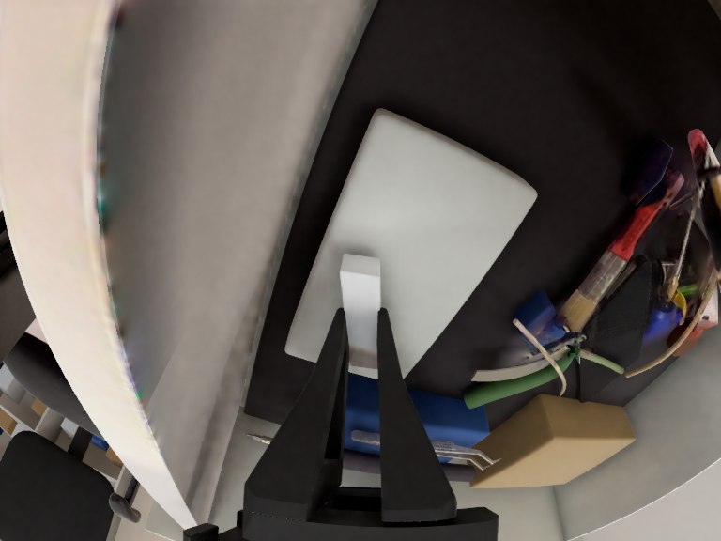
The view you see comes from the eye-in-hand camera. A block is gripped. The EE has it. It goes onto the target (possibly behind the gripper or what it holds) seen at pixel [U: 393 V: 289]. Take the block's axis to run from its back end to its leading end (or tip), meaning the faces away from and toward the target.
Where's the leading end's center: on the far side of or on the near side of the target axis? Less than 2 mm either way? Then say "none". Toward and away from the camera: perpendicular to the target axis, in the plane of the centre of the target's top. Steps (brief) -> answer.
Leading end at [364, 306], target at [393, 289]
Gap along the axis ≈ 5.1 mm
Pushed straight on, it lands at [364, 299]
Its miss has a component of 9.3 px to the far side
Scale that way ≈ 1.76 px/mm
Offset = 9.3 / 1.76 = 5.3 mm
=> far side

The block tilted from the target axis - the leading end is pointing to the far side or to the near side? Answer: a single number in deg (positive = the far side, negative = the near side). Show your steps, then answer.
If it were straight, the block would be seen about 42° from end-on
It's seen about 41° from end-on
Its back end leans 42 - 41 = 1° to the near side, so its leading end points to the far side
=> +1

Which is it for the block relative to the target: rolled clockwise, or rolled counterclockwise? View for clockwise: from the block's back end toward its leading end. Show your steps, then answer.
Across its leading end, its midline runs from [348, 306] to [380, 306]
Matched to the target, that would run from [349, 301] to [379, 311]
So it's rolled about 24° counterclockwise
=> counterclockwise
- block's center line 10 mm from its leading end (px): [363, 322]
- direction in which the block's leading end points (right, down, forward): [0.06, -0.56, 0.83]
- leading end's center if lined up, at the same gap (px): [393, 297]
